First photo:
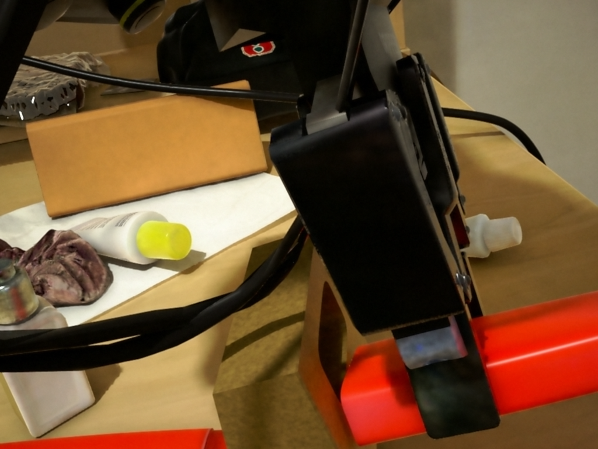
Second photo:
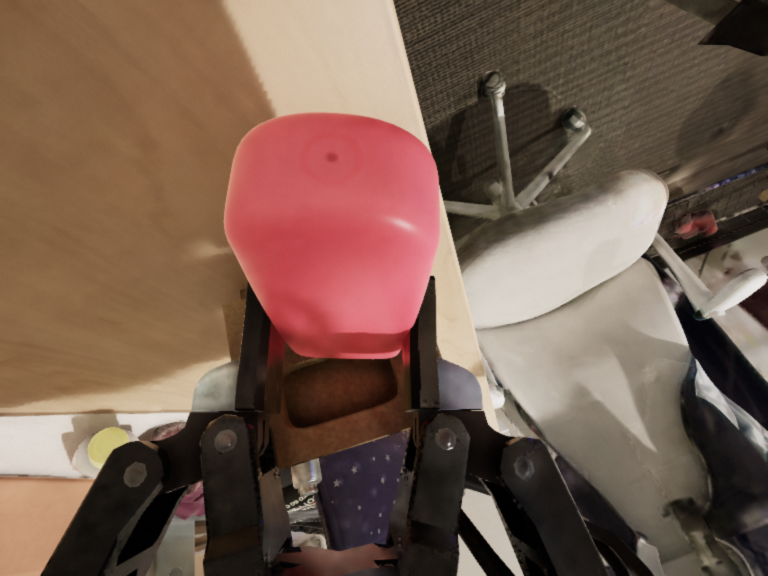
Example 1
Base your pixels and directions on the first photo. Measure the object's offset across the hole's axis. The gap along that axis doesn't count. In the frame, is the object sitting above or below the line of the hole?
Below

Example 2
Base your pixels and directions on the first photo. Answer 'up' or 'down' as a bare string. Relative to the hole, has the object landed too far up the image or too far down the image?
down

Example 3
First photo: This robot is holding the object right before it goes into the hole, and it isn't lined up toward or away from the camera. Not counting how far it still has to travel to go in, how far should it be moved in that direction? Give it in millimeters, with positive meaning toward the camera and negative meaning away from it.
+4 mm

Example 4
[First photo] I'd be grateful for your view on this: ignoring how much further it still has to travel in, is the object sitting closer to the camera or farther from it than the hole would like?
farther

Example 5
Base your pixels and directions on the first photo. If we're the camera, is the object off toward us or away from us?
away from us

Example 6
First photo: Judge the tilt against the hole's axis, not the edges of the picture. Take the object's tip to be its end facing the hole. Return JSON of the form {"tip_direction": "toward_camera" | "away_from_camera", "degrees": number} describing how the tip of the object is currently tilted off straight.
{"tip_direction": "away_from_camera", "degrees": 3}
